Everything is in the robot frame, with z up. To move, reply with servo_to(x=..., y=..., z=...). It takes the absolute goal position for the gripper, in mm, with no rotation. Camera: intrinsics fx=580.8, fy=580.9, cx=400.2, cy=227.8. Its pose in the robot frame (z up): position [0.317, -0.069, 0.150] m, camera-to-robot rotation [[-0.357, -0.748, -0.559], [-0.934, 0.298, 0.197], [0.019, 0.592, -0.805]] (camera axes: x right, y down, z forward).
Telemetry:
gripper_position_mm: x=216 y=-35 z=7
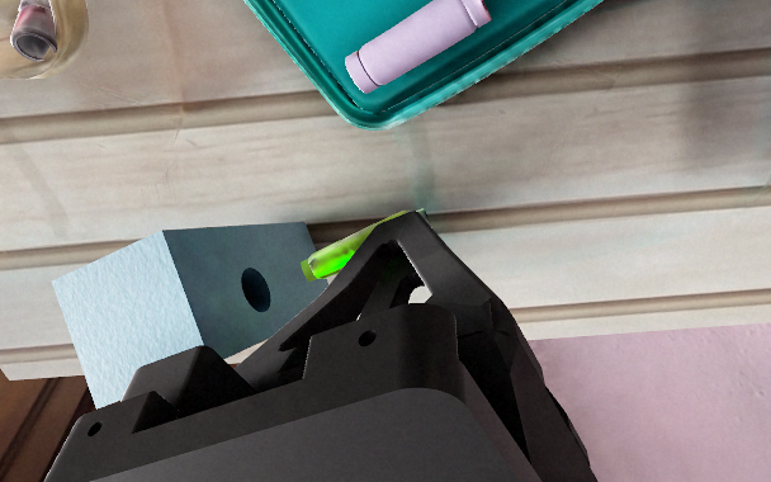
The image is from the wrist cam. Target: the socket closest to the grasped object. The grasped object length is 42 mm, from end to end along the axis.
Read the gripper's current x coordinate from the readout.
216

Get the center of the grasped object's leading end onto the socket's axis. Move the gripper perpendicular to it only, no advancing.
servo_to(x=220, y=-35, z=12)
